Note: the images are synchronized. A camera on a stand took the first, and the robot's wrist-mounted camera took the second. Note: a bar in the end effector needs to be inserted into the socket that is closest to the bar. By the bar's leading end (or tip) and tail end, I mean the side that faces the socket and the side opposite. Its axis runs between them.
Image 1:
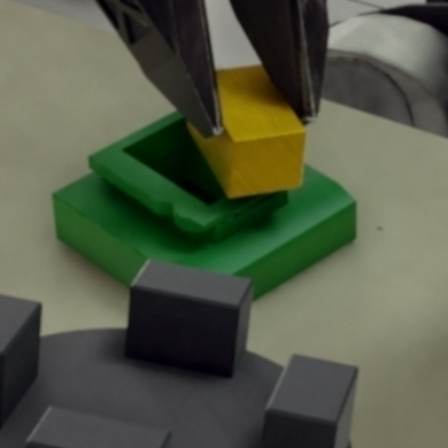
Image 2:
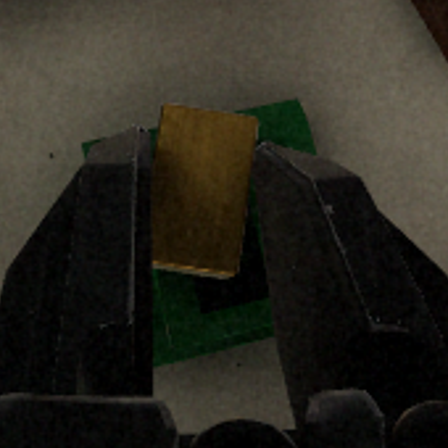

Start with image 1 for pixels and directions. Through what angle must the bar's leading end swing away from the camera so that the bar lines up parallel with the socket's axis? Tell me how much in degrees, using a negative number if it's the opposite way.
0.2
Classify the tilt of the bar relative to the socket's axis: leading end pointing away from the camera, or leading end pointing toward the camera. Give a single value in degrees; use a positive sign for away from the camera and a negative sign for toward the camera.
-0.2
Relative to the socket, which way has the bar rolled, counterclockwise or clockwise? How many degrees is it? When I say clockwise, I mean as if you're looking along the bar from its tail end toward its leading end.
clockwise, 22.4 degrees
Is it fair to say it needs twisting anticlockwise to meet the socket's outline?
Yes
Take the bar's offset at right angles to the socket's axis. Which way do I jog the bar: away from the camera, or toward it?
away
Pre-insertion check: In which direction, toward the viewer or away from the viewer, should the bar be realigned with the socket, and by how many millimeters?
Away from the viewer, 3 mm
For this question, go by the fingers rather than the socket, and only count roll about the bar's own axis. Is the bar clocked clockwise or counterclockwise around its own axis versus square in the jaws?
clockwise
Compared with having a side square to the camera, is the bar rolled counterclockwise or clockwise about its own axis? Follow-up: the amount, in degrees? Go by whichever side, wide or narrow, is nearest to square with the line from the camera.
counterclockwise, 23.0 degrees
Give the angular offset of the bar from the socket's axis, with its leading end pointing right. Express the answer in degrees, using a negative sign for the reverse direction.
-6.1
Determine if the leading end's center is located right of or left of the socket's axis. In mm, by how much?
right, 10 mm
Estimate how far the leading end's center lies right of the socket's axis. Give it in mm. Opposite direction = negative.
10
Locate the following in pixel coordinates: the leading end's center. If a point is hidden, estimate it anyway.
(243, 158)
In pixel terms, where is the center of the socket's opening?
(195, 159)
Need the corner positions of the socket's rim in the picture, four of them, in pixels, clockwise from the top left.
(119, 149), (184, 116), (273, 169), (208, 206)
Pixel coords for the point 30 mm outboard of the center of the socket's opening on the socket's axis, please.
(189, 35)
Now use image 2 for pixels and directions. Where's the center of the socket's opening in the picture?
(233, 238)
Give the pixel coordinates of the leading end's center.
(194, 200)
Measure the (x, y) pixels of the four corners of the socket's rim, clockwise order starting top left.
(168, 175), (261, 154), (296, 300), (203, 325)
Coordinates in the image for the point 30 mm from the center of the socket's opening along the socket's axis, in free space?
(279, 228)
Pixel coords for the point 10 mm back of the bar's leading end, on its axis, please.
(197, 191)
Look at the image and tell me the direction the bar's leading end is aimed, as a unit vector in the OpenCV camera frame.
[-0.01, 0.32, 0.95]
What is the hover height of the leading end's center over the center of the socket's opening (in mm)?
2 mm
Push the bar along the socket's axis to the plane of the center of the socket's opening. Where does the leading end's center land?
(192, 201)
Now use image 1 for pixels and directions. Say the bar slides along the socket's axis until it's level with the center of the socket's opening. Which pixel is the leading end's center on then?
(243, 165)
